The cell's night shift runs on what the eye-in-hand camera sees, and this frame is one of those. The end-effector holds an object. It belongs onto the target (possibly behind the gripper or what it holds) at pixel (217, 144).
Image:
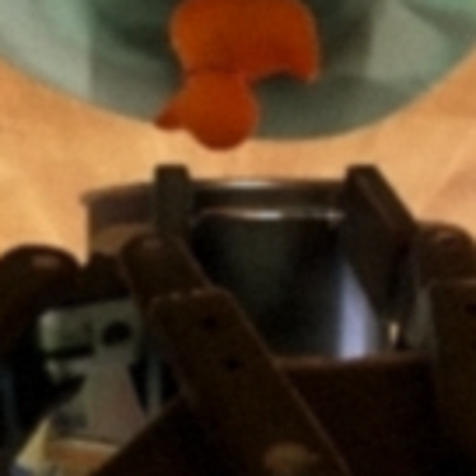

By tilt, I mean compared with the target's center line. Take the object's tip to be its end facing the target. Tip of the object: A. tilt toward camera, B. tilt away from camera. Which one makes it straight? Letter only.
B
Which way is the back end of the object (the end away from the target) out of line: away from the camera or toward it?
Away from the camera
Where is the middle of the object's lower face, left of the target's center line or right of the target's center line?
right
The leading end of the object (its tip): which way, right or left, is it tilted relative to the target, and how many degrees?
Left, 6°
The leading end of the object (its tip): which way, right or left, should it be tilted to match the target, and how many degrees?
Right, 6°
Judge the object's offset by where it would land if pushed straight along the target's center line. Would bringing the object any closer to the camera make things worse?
No
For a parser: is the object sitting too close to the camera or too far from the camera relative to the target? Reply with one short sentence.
It is too far from the camera.
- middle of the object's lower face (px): (237, 198)
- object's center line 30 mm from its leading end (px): (239, 296)
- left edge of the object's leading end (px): (79, 198)
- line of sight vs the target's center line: 65 deg
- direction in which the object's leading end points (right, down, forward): [0.00, -0.96, 0.29]
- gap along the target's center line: 13 mm
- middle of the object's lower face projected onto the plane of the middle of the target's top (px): (241, 158)
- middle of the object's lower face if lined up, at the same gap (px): (213, 185)
